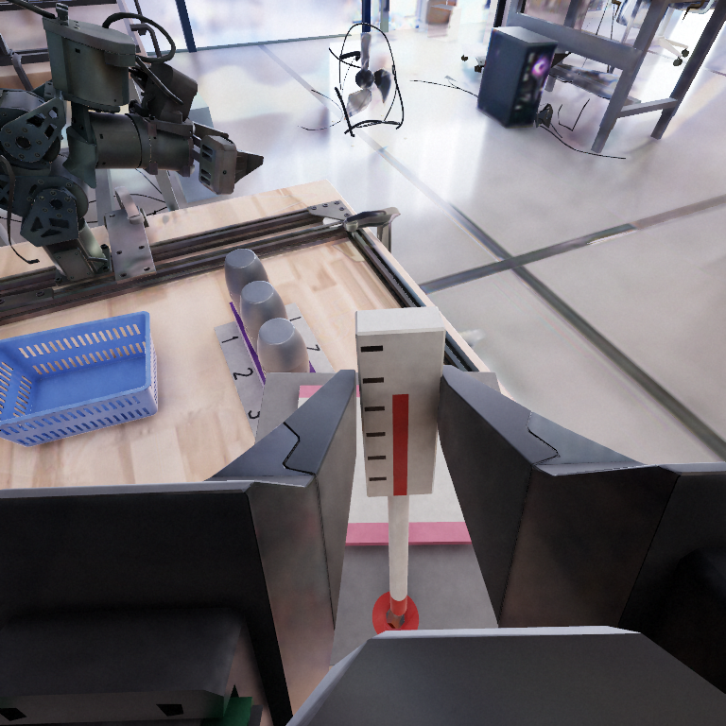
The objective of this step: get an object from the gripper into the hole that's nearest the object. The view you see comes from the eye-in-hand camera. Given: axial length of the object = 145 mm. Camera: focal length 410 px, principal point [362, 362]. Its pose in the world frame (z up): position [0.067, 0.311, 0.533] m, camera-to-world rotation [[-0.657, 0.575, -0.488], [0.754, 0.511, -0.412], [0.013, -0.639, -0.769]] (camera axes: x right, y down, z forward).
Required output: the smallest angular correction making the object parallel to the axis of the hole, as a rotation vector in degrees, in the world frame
[-12, 9, 0]

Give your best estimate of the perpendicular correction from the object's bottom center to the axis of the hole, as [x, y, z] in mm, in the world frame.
[-0.3, -0.2, 0.0]

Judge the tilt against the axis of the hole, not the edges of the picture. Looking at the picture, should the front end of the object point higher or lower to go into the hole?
higher

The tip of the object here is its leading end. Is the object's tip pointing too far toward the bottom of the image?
Yes

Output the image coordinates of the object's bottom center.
[398, 611]

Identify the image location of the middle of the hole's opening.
[395, 617]

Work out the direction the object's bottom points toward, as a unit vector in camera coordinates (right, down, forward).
[0.05, 0.81, 0.58]

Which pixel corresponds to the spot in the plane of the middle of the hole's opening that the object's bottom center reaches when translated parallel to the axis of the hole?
[395, 617]
